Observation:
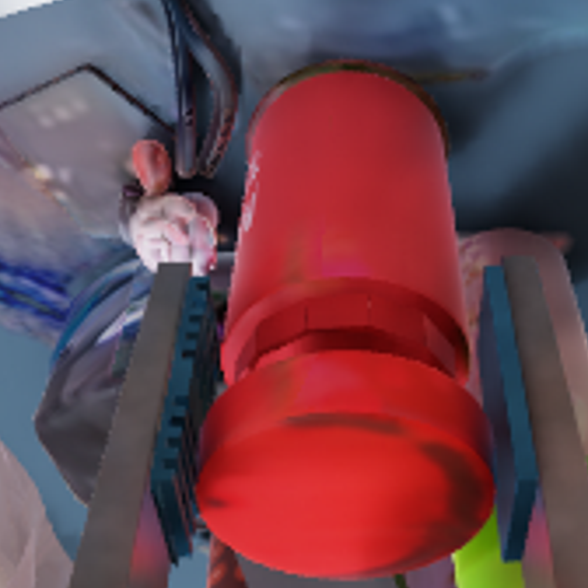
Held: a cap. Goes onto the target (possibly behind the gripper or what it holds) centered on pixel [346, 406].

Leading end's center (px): x=346, y=447
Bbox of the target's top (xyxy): [233, 326, 458, 473]
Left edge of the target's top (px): x=232, y=404
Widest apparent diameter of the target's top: 225 px
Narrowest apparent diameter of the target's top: 147 px
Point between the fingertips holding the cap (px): x=347, y=312
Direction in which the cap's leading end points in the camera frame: [0.04, -0.54, 0.84]
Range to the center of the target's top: 17.7 cm
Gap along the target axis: 17.4 mm
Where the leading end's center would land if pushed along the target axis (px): x=347, y=371

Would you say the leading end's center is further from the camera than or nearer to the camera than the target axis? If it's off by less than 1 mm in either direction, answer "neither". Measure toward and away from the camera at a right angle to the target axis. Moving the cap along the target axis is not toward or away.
Nearer

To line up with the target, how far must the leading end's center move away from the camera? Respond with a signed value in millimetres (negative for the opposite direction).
9.4
